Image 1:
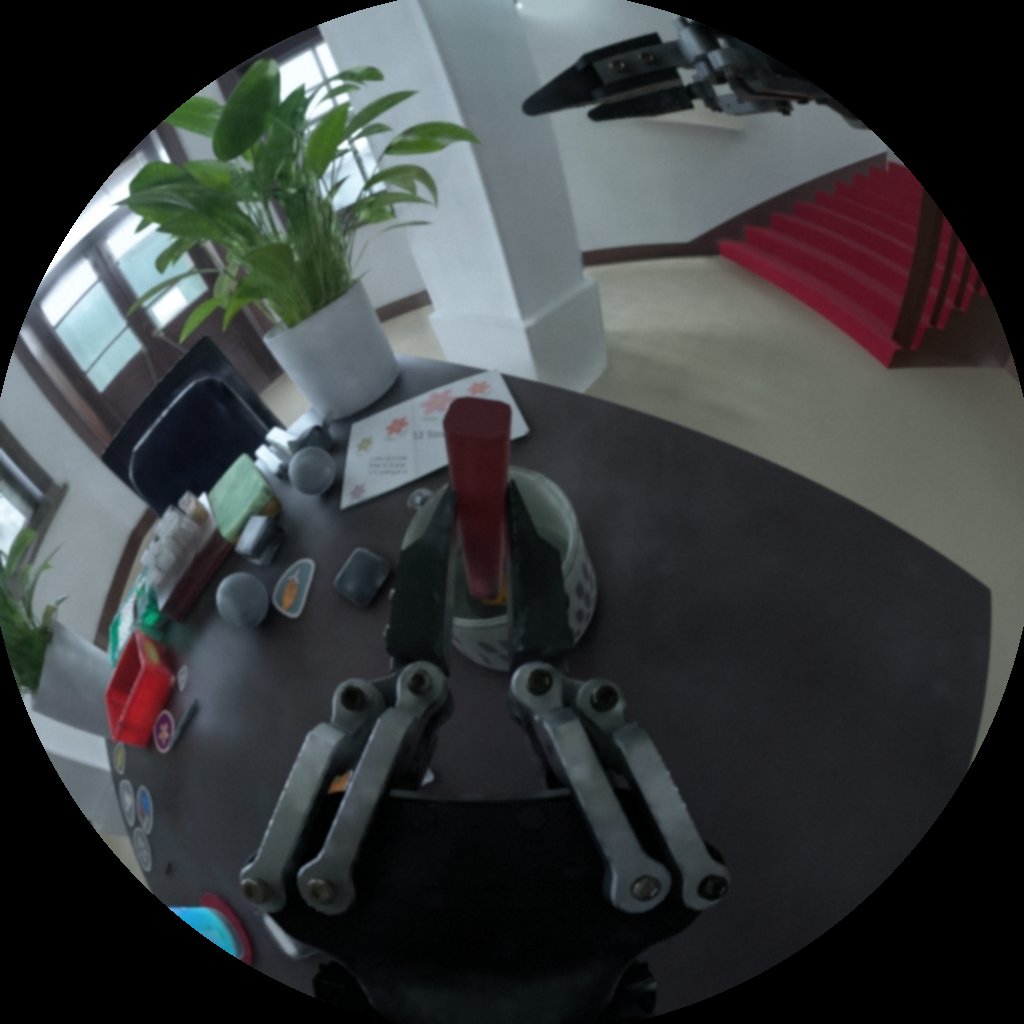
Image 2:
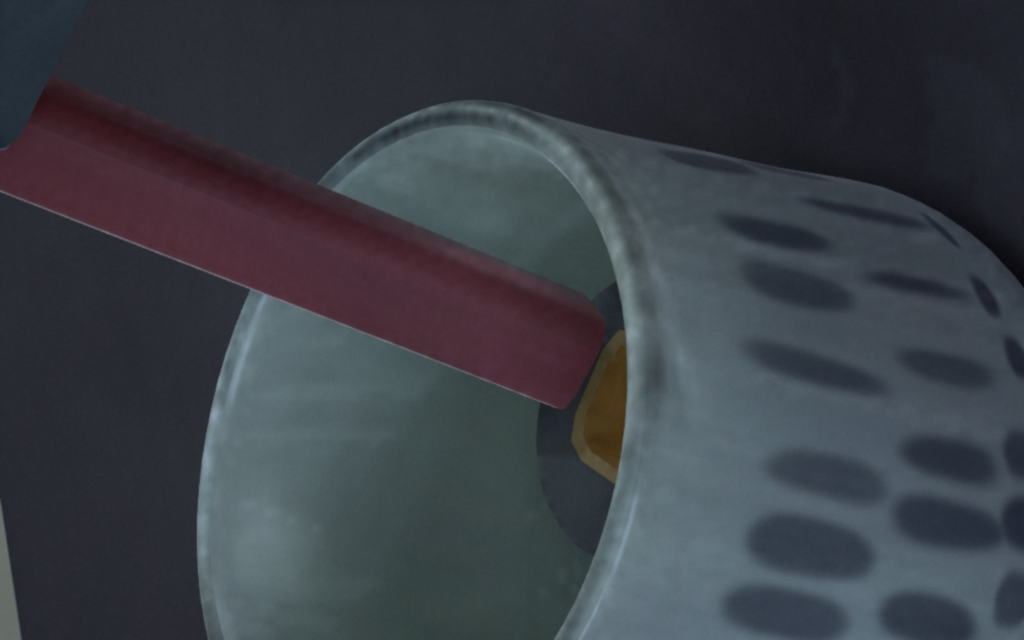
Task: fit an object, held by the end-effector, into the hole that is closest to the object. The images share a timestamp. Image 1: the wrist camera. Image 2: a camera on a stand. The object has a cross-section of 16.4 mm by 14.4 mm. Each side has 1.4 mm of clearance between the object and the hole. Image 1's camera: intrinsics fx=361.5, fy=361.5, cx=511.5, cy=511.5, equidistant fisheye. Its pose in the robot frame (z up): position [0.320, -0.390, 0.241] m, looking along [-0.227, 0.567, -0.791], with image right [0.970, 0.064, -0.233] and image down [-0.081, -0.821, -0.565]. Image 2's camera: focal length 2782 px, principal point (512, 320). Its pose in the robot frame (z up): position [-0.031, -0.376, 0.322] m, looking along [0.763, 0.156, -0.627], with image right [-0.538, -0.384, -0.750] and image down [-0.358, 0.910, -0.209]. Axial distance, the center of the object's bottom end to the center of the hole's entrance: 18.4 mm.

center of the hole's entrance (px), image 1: (500, 588)
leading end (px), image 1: (485, 586)
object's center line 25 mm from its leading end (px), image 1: (484, 568)
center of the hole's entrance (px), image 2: (634, 412)
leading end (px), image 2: (570, 350)
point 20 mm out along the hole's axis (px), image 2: (531, 385)
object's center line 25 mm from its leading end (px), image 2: (415, 288)
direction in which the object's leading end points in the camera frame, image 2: [0.85, 0.34, 0.40]
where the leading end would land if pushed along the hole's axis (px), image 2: (664, 376)
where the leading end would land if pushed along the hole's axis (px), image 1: (495, 599)
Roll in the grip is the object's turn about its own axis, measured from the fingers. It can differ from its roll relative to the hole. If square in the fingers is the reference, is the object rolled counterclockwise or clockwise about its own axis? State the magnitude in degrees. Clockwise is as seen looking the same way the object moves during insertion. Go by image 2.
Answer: clockwise, 12°
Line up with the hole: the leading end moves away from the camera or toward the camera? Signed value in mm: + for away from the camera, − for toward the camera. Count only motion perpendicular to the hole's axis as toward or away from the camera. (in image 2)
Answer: 4.3
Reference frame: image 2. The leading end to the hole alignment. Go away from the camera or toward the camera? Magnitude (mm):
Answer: away, 4.3 mm
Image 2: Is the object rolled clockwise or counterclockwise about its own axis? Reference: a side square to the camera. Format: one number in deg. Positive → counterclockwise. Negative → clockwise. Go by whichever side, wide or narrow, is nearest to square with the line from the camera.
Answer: -15
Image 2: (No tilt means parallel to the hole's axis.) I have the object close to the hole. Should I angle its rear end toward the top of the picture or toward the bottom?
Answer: Bottom
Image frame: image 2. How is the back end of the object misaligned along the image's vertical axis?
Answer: Tilted up
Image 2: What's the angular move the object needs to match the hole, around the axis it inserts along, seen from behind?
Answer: 7 degrees counterclockwise
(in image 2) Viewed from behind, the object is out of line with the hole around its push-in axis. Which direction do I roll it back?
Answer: Counterclockwise
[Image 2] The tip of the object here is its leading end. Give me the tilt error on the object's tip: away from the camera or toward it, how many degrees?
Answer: Toward the camera, 15°
